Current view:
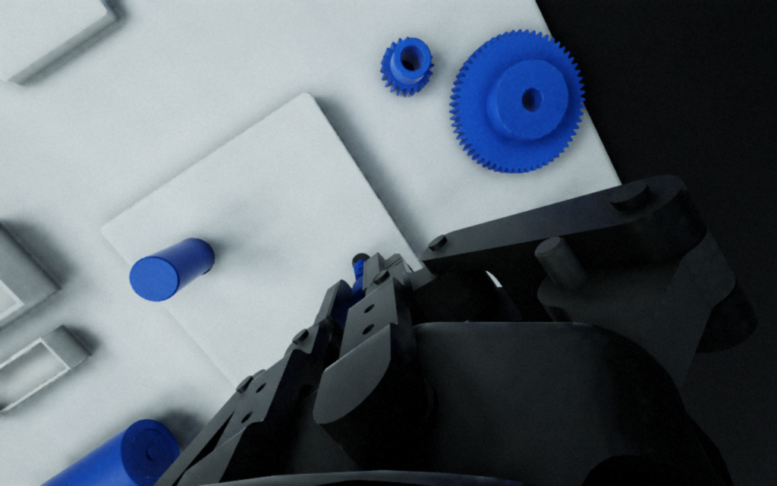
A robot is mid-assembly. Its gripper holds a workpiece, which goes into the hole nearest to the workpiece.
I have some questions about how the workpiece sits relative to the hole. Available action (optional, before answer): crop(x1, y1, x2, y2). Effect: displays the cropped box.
crop(310, 210, 410, 310)
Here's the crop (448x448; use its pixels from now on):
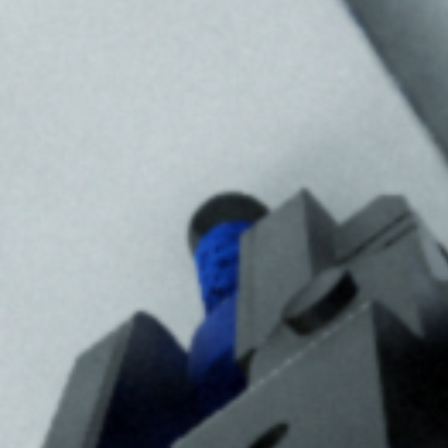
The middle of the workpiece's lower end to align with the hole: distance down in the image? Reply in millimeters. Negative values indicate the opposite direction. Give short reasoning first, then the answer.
Leading end at (235, 255), hole at (233, 236)
Gap along the axis ≈ 6.4 mm
Pushed straight in, it lands at (232, 240)
Its miss has a component of 4.2 px down in the image
Scale that way ≈ 9.51 px/mm
Offset = 4.2 / 9.51 = 0.4 mm
Final answer: -0.4
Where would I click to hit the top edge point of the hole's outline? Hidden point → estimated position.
(232, 192)
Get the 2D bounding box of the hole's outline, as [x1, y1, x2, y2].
[189, 193, 277, 278]
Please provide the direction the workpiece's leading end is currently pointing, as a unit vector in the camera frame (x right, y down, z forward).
[-0.17, -0.37, 0.91]
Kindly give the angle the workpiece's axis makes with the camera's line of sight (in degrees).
26°
